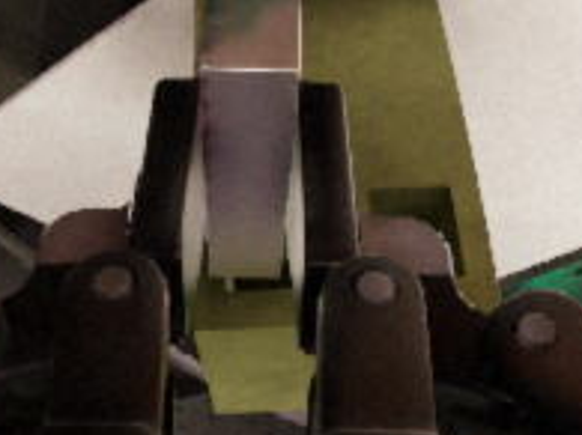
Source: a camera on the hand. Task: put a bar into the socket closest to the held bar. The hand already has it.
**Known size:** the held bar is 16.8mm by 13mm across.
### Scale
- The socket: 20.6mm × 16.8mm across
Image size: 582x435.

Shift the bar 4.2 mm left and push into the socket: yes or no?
No. That move goes the wrong way. Tilt the bar's back end 3° left, pivoting on its leading end. Turn it 4° counterclockwise, as seen from its back end. Move the bar 4.2 mm right. Then guide it straight in.

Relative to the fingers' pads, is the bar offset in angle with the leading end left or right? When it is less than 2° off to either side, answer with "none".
none

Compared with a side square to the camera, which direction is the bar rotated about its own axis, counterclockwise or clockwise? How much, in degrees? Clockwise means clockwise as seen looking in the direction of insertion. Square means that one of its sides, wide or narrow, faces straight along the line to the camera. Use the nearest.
clockwise, 1°

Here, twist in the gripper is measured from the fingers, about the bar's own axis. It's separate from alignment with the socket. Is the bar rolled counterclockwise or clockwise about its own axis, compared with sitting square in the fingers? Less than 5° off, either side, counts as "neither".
neither
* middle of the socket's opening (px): (268, 240)
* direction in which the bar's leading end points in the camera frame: [-0.01, 0.56, 0.83]
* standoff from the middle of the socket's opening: 3.5 mm
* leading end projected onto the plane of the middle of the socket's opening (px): (247, 248)
